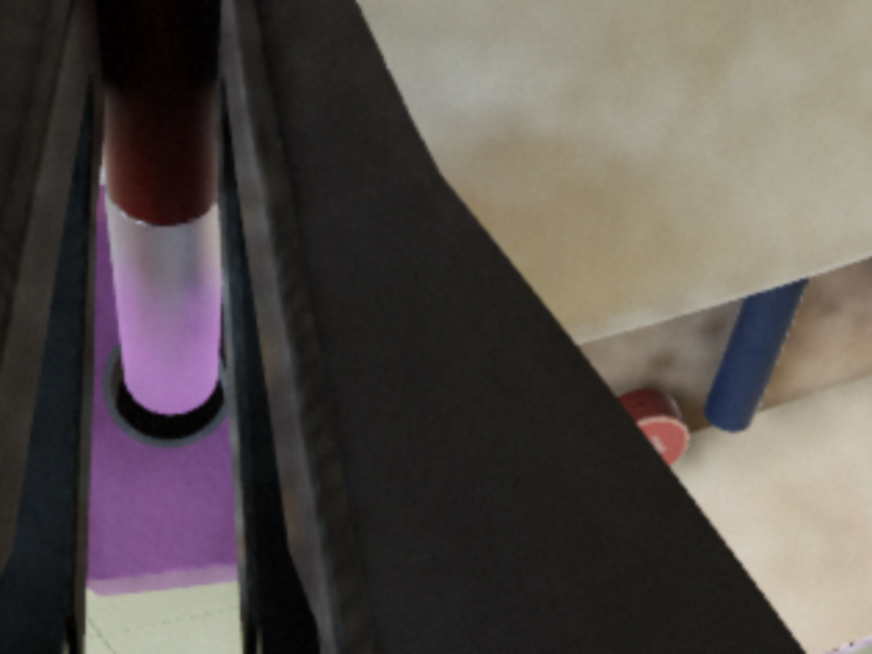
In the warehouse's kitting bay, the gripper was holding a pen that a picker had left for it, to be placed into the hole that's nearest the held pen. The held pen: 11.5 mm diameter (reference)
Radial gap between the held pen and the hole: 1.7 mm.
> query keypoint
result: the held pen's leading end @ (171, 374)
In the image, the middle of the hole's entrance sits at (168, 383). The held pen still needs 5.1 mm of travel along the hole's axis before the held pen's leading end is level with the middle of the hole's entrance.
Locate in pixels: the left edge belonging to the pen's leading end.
(124, 374)
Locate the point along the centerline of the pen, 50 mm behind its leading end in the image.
(162, 115)
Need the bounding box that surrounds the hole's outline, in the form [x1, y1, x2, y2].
[110, 328, 226, 439]
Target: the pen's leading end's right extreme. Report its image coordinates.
(217, 374)
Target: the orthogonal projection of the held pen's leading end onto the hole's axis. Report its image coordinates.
(167, 373)
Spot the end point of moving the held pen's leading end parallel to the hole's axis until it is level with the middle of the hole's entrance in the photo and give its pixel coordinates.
(172, 384)
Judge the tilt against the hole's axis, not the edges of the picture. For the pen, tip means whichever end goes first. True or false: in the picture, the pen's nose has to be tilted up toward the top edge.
True
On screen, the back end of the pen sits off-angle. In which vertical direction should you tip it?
Down
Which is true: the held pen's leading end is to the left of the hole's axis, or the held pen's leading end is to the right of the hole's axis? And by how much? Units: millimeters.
right, 0.4 mm
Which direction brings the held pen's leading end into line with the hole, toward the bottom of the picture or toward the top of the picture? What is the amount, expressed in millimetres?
up, 0.2 mm
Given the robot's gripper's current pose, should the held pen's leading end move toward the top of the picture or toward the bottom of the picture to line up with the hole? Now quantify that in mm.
up, 0.2 mm
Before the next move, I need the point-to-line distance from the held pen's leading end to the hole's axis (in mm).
0.5 mm
